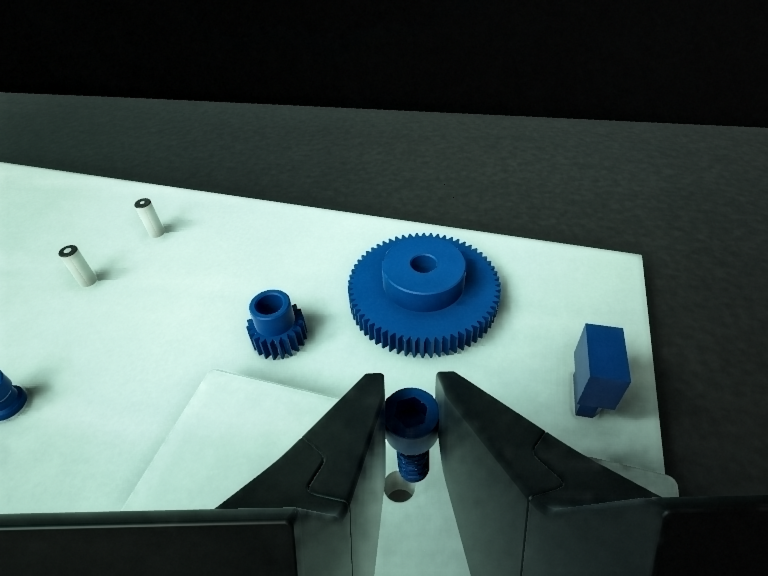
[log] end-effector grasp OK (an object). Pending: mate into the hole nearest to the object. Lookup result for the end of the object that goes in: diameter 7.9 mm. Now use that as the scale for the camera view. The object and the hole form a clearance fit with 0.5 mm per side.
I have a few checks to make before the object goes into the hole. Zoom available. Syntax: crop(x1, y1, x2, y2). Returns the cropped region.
crop(330, 380, 520, 570)
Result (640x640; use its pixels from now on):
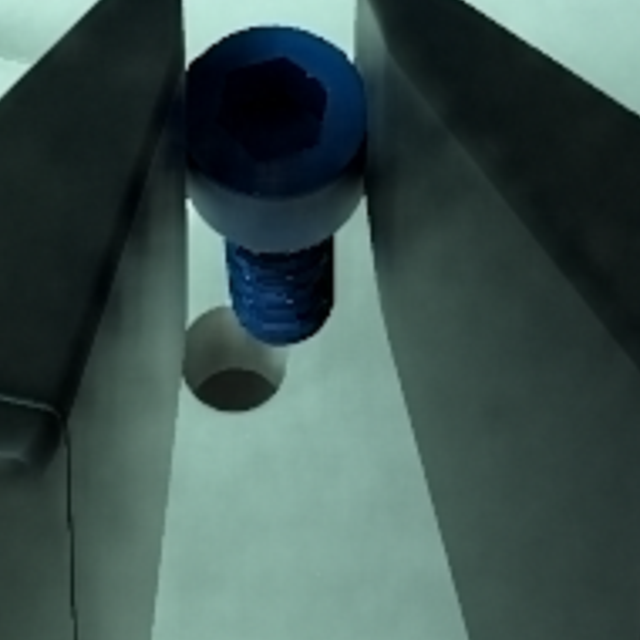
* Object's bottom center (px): (282, 293)
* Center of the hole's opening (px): (233, 356)
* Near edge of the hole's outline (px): (234, 411)
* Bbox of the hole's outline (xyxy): [180, 304, 286, 410]
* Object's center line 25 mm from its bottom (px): (273, 128)
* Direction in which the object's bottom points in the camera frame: [0.07, 0.69, 0.72]
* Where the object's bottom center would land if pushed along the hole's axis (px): (281, 391)

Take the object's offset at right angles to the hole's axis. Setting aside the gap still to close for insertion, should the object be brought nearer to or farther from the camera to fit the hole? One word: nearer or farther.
farther

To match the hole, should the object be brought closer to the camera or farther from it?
Farther

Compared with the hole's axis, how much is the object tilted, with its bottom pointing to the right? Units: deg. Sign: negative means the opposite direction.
1

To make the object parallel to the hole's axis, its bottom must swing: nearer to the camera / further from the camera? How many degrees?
0 degrees
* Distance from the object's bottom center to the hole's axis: 4.9 mm
